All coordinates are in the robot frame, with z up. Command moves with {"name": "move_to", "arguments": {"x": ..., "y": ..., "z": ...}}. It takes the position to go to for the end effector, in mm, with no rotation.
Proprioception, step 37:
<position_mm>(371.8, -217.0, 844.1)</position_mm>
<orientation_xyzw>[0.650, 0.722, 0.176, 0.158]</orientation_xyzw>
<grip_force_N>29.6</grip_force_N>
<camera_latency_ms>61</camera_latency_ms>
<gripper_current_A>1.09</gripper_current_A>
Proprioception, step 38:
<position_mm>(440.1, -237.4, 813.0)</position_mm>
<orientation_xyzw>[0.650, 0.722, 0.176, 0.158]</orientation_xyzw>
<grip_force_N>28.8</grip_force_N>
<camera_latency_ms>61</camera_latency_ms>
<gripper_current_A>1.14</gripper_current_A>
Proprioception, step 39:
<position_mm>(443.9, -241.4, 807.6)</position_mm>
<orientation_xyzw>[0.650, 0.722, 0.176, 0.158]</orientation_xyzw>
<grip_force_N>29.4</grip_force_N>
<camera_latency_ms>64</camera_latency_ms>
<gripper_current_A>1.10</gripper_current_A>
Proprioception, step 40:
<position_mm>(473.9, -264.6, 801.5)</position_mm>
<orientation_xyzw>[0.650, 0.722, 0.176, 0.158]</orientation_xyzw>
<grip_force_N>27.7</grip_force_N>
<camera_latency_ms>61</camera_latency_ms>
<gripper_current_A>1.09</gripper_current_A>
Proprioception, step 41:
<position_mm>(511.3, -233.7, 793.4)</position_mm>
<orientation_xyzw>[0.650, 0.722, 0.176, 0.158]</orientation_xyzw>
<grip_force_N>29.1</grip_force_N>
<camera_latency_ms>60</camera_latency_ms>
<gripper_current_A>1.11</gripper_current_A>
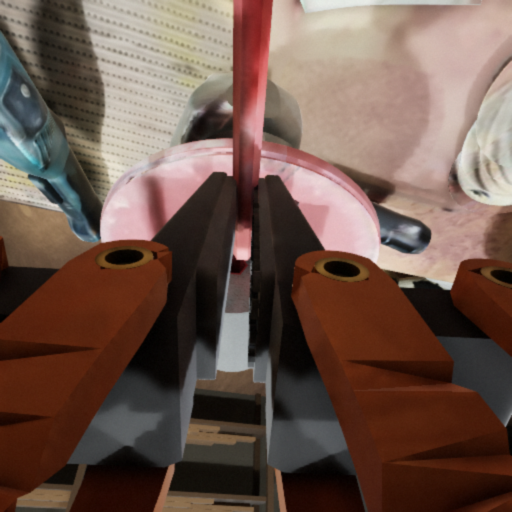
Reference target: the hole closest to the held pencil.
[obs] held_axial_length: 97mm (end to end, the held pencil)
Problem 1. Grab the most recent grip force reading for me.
29.1 N
